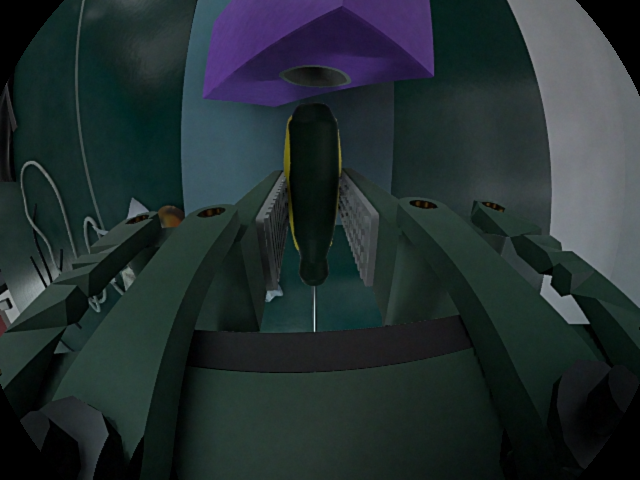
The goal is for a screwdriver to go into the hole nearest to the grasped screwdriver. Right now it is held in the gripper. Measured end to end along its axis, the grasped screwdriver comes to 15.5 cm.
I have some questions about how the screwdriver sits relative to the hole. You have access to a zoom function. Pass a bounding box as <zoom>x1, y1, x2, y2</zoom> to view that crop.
<zoom>160, 0, 470, 310</zoom>
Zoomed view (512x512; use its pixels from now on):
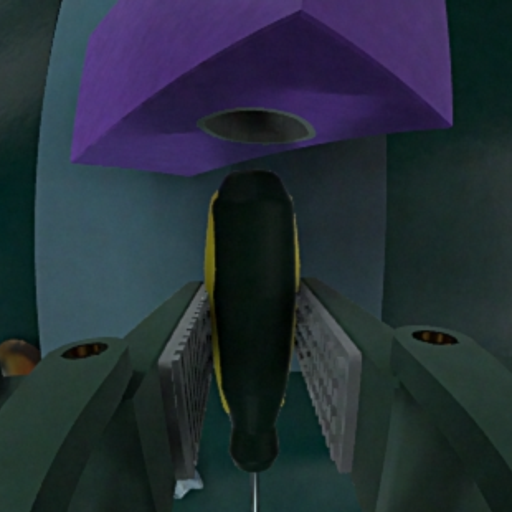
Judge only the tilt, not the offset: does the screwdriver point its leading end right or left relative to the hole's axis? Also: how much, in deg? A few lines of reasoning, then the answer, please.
Leading end at (252,169)
50 mm back along its center line: (252,342)
If it were straight, that would be at (242,345)
The difference has a component of 10.2 px right
At about 3.46 px/mm, that's 10.2 / 3.46 = 2.9 mm
Its tail end leans asin(2.9 / 50) = 3° that way, so its leading end points left
Answer: Left, 3 deg
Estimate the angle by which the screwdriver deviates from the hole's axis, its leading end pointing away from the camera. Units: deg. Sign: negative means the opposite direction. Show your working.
If it were straight, the screwdriver would be seen about 76° from end-on
It's seen about 81° from end-on
Its tail end leans 81 - 76 = 5° away from the camera, so its leading end points toward the camera
Answer: -5
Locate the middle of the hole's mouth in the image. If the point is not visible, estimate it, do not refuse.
(256,128)
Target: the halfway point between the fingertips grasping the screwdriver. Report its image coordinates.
(253,318)
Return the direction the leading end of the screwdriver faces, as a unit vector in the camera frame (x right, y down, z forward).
[0.00, -0.92, -0.40]
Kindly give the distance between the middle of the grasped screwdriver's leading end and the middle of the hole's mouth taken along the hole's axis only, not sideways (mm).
12.5 mm
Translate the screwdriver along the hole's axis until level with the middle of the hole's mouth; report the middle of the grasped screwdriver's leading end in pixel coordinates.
(255,128)
